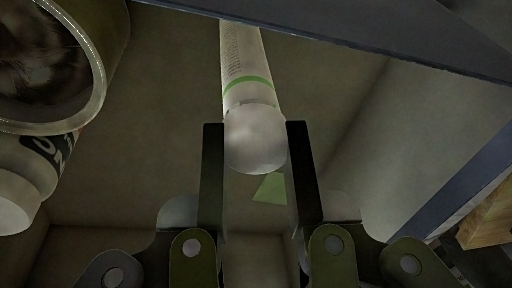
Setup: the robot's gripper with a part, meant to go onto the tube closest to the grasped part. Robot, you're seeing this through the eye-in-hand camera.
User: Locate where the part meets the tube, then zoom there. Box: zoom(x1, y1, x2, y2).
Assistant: zoom(200, 70, 310, 180)
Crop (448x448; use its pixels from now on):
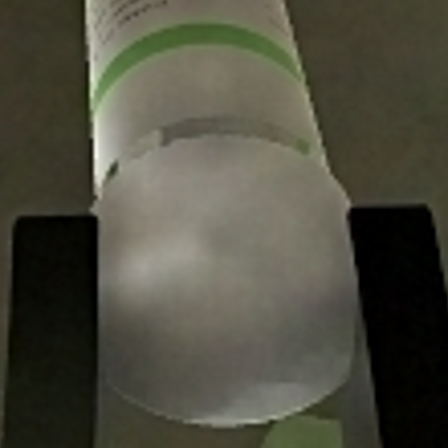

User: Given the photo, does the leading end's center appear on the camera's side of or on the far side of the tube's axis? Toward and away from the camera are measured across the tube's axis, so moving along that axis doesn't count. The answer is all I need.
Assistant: Camera's side

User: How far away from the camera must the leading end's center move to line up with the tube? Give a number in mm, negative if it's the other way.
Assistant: +4.4

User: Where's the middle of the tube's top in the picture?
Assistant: (216, 206)

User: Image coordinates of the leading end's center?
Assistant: (220, 236)

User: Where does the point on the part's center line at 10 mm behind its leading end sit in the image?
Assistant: (228, 313)

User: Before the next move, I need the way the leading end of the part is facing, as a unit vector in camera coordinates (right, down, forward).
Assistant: [-0.07, -0.71, 0.70]

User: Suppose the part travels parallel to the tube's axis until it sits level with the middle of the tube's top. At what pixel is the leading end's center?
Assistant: (212, 173)

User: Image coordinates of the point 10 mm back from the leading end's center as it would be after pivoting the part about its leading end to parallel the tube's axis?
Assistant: (231, 313)
